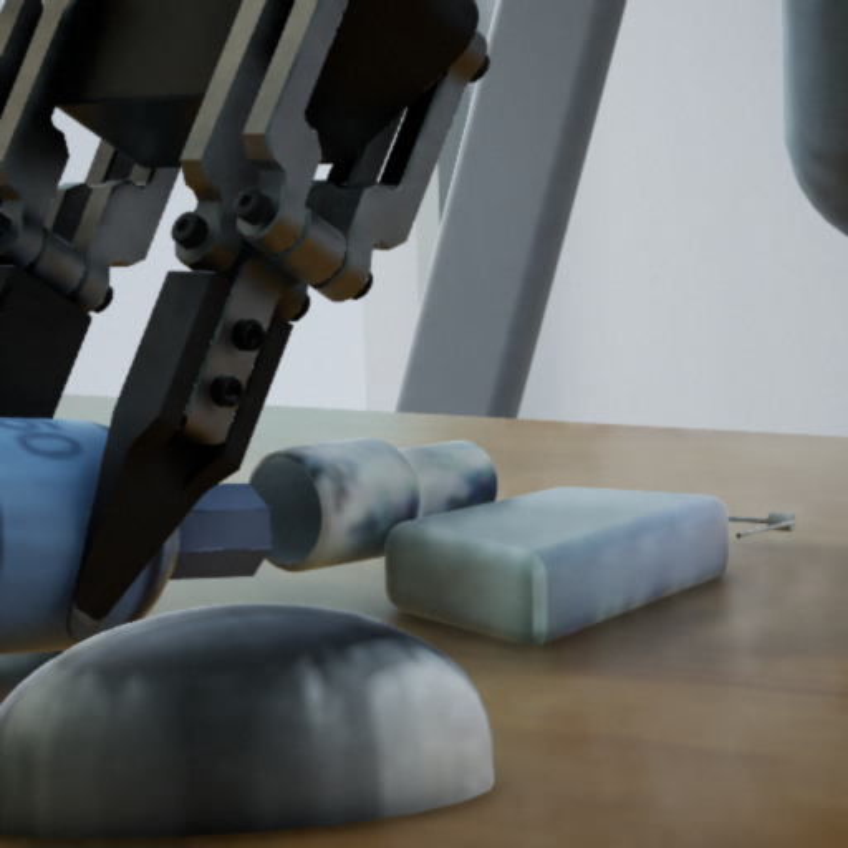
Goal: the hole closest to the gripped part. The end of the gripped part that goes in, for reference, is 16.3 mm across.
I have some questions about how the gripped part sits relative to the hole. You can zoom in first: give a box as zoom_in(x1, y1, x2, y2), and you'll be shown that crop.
zoom_in(0, 340, 440, 780)
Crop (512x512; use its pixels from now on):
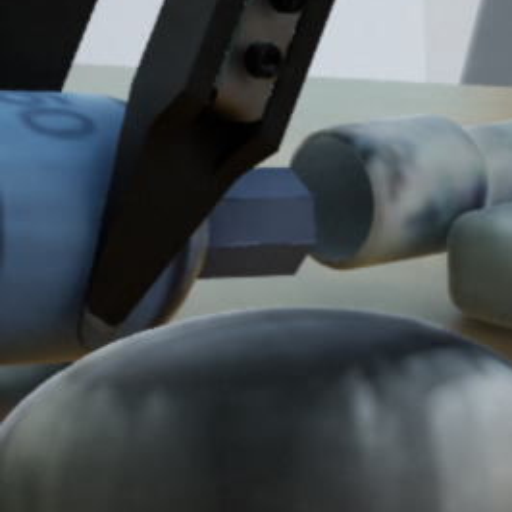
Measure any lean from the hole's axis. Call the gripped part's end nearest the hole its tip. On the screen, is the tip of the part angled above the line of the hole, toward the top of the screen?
No
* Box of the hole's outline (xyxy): [286, 138, 373, 260]
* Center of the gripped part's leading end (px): [276, 222]
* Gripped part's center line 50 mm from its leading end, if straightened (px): [20, 264]
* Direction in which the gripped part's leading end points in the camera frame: [0.67, 0.01, 0.74]
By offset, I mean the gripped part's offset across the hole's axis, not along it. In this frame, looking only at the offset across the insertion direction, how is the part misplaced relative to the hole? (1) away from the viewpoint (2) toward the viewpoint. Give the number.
1
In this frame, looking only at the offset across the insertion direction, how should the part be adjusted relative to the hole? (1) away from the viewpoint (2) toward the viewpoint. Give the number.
2
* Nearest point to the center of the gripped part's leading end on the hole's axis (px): [293, 205]
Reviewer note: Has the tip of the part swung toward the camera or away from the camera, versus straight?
The tip has swung 2° away from the camera.
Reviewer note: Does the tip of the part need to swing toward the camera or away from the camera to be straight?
The tip needs to swing 2° toward the camera.
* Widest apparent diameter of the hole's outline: 124 px
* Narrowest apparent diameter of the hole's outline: 86 px
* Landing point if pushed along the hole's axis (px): [312, 216]
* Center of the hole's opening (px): [329, 199]
